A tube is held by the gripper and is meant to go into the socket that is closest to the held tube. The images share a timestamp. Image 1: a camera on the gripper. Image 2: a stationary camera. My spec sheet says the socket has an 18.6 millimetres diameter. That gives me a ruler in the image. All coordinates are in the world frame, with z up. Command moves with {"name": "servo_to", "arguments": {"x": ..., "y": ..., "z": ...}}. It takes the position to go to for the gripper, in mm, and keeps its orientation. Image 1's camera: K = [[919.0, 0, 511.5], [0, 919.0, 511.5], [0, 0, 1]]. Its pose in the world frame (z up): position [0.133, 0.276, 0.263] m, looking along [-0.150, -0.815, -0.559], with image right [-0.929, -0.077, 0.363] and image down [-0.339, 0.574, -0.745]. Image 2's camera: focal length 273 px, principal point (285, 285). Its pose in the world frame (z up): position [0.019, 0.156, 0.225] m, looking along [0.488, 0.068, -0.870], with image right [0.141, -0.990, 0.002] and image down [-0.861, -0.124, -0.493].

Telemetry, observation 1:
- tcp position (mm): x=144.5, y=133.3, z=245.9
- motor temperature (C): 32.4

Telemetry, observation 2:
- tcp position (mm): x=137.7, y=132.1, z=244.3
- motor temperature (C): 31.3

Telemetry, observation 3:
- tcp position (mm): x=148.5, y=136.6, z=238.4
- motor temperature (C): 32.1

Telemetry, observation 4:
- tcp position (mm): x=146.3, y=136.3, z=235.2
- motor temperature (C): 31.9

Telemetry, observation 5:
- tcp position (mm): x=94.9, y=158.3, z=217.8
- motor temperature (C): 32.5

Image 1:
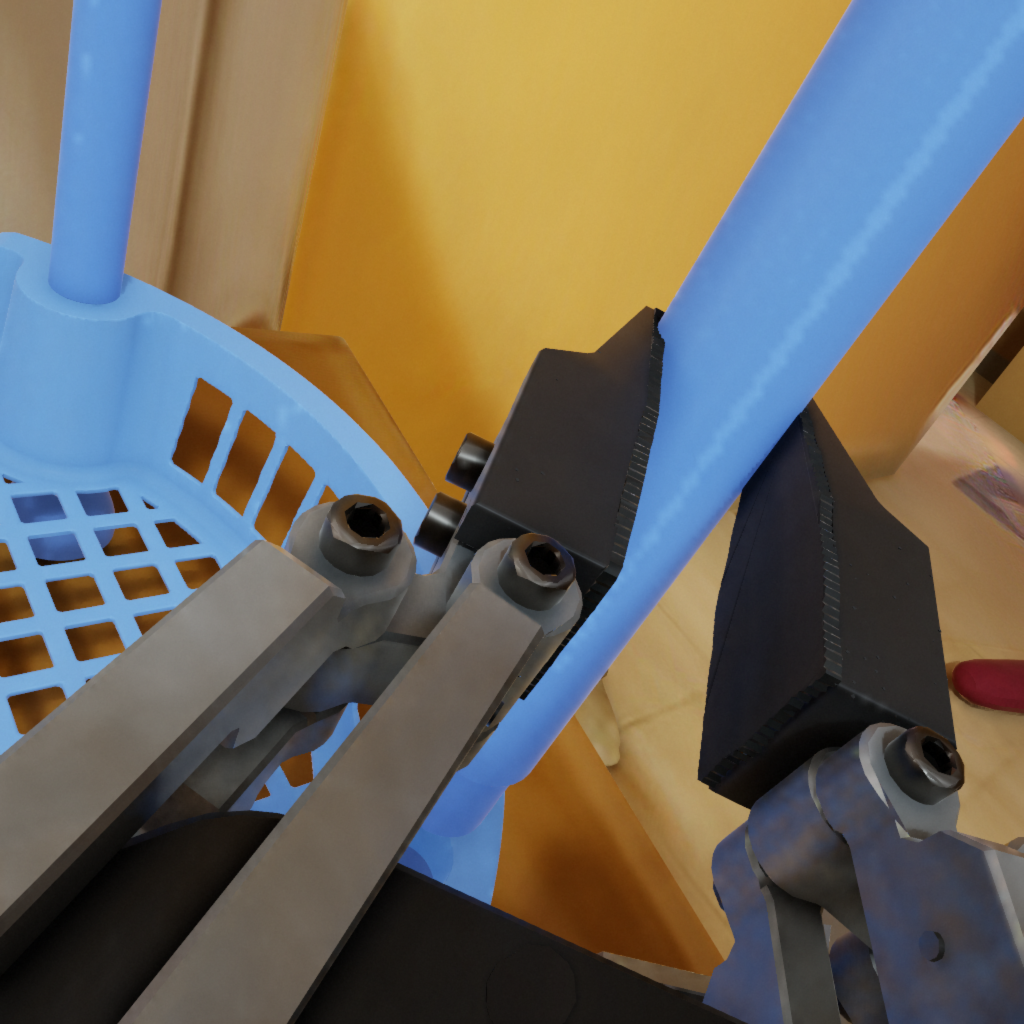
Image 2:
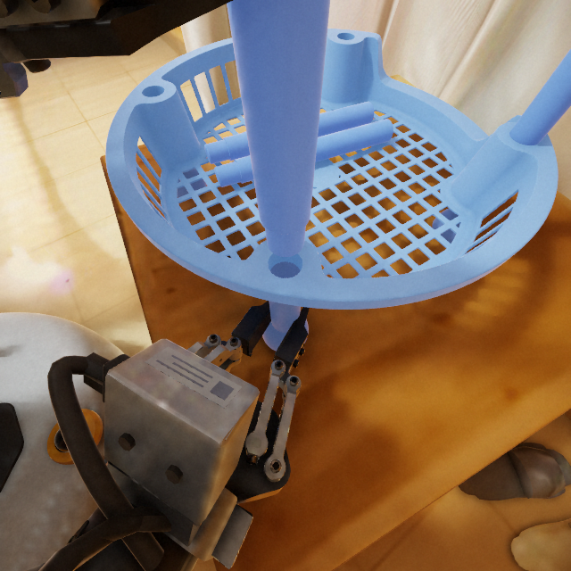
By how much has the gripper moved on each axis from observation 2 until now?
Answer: x=-42.8, y=26.2, z=-26.5

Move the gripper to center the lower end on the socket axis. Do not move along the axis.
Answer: {"name": "servo_to", "arguments": {"x": 95.4, "y": 158.6, "z": 217.8}}

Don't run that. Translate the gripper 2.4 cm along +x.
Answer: {"name": "servo_to", "arguments": {"x": 118.9, "y": 158.3, "z": 217.8}}
